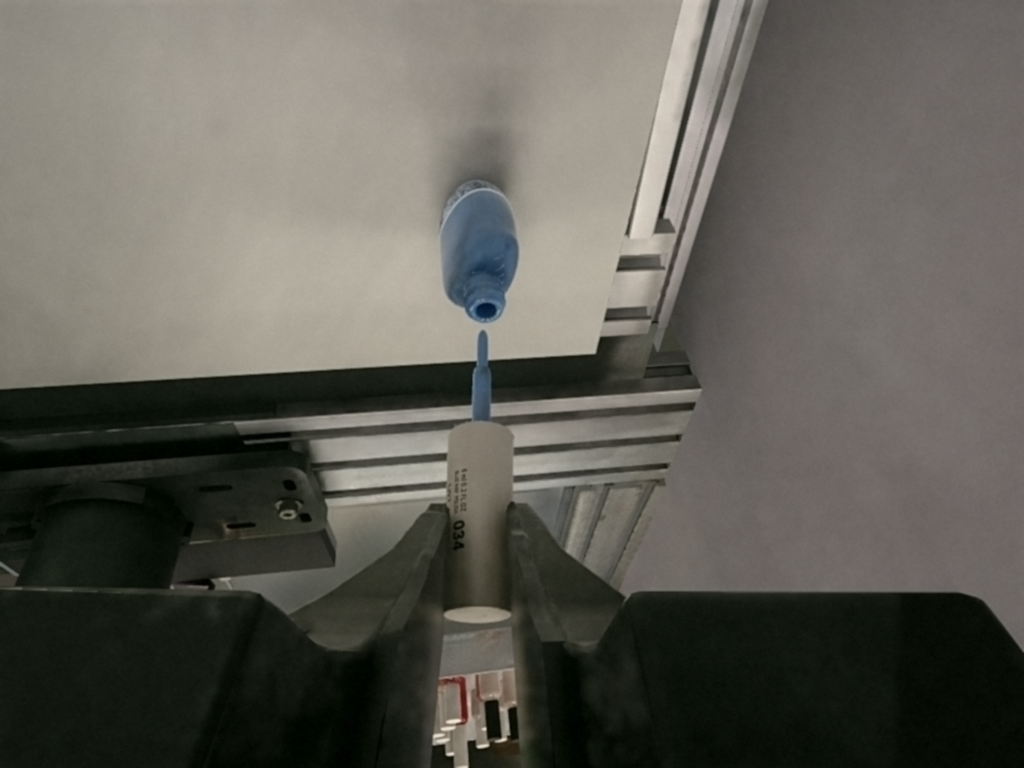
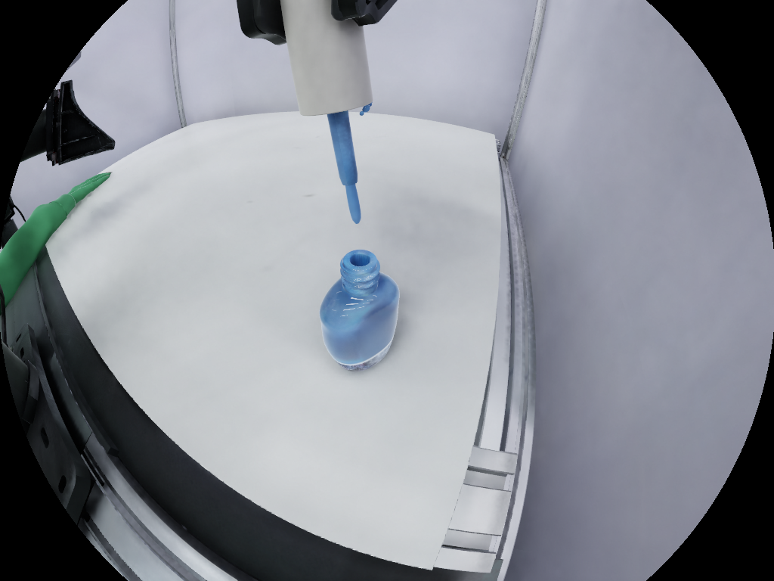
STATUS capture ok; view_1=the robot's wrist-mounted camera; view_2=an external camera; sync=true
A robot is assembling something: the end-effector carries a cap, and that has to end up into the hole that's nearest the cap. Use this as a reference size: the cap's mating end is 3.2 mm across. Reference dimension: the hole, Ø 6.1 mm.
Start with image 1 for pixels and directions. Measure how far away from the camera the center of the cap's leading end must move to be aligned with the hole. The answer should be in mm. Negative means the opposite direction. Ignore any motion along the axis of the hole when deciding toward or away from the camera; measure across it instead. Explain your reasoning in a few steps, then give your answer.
Image 1: leading end at (482, 331), hole at (486, 310)
Image 2: leading end at (357, 222), hole at (359, 259)
Let g be the gap along the axis, d the offset away from image 1's camera, and s the offset to the right in image 1
s ≈ -1.7 mm
In image 1 it looks 5.6 mm out along the axis: 0.68 g + 0.74 d + 0.01 s = 5.6
In image 2 it looks 10.8 mm out along the axis: 0.77 g - 0.6 d - 0.2 s = 10.8
Solving: g = 11.4 mm, d = -2.9 mm
So: 2.9

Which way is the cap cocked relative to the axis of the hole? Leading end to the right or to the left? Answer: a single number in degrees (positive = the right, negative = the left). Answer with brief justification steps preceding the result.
Leading end at (482, 331)
50 mm back along its center line: (479, 495)
If it were straight, that would be at (501, 481)
The difference has a component of 23.9 px to the left
At about 4.24 px/mm, that's 23.9 / 4.24 = 5.6 mm
Its tail end leans asin(5.6 / 50) = 6° that way, so its leading end points to the right
So: 6

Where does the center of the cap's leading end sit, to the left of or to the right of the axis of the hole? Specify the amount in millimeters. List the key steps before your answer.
Leading end at (482, 331), hole at (486, 310)
Gap along the axis ≈ 11.4 mm
Pushed straight in, it lands at (479, 304)
Its miss has a component of 5.7 px to the left
Scale that way ≈ 3.34 px/mm
Offset = 5.7 / 3.34 = 1.7 mm
So: 1.7 mm left

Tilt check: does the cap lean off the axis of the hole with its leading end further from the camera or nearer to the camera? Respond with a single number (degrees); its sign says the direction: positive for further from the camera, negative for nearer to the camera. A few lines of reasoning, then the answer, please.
If it were straight, the cap would be seen about 44° from end-on
It's seen about 52° from end-on
Its tail end leans 52 - 44 = 8° further from the camera, so its leading end points nearer to the camera
So: -8
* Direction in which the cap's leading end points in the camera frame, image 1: [-0.01, -0.83, 0.55]
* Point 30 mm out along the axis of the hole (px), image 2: (360, 165)
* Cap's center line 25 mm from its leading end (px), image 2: (342, 141)
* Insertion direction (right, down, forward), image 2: [-0.06, 0.69, 0.72]
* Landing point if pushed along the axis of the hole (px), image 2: (357, 252)

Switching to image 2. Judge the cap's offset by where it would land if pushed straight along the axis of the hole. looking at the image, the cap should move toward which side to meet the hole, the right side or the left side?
the right side

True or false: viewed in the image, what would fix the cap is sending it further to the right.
True
